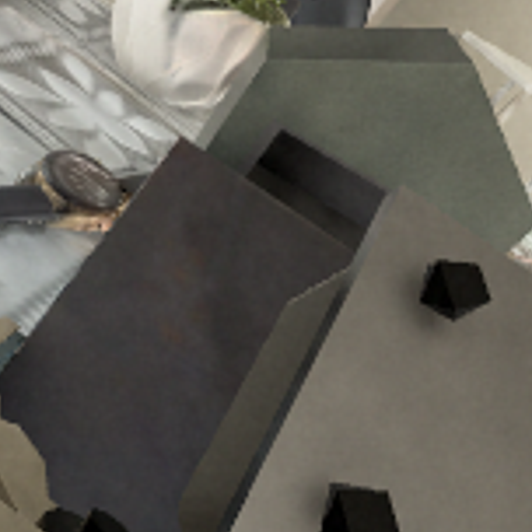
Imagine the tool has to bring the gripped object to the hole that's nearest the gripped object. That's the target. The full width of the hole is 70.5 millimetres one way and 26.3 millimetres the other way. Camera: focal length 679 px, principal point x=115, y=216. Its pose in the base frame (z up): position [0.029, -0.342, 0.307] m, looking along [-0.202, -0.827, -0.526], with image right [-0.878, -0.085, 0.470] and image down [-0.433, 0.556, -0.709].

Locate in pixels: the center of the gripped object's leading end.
x=253, y=216
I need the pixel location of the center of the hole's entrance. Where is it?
x=345, y=211
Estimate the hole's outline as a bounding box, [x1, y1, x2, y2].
[237, 128, 459, 287]
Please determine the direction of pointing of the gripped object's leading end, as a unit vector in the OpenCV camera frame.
[0.44, -0.56, 0.70]
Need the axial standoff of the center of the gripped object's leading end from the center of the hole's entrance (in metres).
0.0274 m
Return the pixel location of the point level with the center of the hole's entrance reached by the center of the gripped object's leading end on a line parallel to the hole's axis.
x=256, y=178
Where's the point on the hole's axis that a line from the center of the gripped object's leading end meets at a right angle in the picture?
x=352, y=253
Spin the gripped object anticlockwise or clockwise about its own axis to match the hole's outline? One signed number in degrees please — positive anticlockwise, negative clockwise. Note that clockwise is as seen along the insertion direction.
-1.0
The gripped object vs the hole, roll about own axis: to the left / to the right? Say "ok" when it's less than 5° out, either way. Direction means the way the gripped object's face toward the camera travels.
ok
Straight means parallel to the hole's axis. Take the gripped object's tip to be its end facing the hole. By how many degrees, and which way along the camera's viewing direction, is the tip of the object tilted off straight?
5.8° toward the camera
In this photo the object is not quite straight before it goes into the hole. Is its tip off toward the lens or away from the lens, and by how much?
Toward the lens, 5.8°
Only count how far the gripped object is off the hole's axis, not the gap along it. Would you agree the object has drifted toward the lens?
Yes
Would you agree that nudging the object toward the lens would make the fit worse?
Yes
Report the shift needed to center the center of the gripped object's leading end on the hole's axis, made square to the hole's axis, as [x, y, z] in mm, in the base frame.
[-31.2, 4.8, 6.9]
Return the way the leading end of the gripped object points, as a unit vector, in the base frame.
[-0.29, -0.93, 0.23]
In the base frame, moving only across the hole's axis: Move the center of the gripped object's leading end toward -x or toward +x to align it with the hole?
-x
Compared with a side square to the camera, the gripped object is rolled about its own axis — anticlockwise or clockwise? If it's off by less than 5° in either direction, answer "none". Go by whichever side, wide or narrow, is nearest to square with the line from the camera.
clockwise
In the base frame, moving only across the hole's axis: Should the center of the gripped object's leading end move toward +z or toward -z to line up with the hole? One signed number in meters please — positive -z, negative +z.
-0.0069
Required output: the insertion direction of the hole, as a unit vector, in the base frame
[-0.15, -0.99, 0.00]
